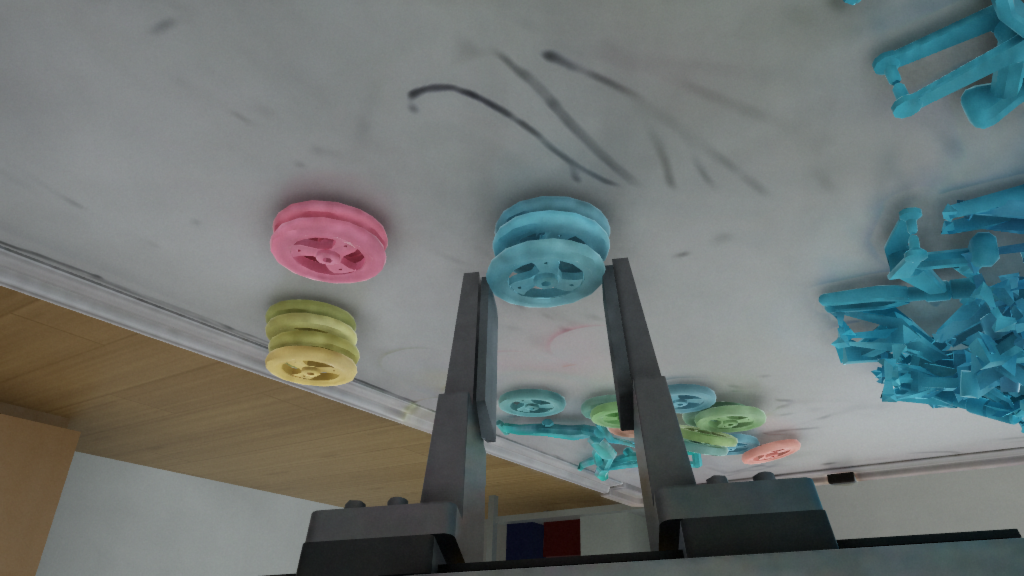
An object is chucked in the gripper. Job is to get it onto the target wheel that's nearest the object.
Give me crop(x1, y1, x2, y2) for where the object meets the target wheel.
crop(410, 90, 650, 330)
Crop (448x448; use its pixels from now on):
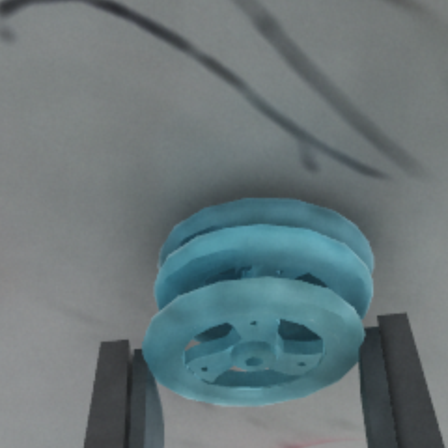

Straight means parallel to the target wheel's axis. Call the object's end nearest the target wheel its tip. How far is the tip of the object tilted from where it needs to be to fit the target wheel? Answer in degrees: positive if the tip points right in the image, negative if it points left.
-4°

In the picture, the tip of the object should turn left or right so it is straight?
right
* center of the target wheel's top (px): (262, 308)
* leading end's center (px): (252, 330)
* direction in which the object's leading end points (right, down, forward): [-0.04, -0.87, 0.49]
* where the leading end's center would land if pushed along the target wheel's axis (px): (252, 311)
